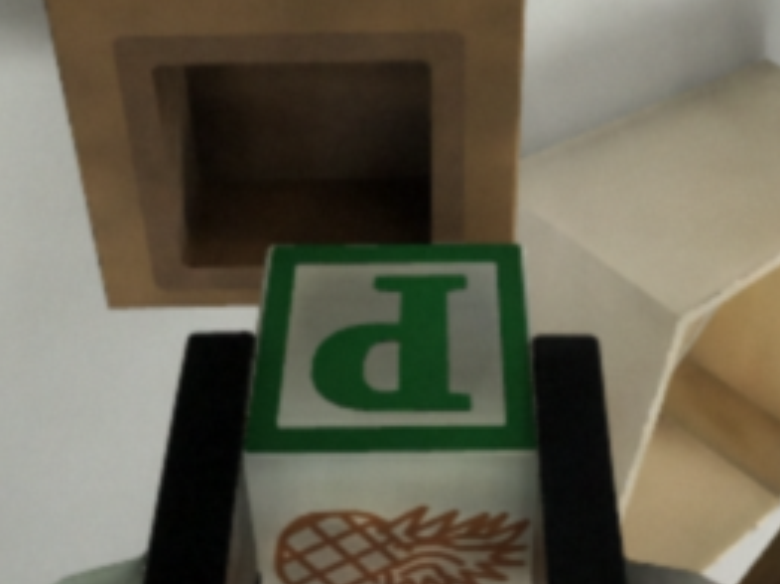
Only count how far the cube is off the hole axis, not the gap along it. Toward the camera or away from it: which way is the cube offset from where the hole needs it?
Away

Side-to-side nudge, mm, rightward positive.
-13.1 mm
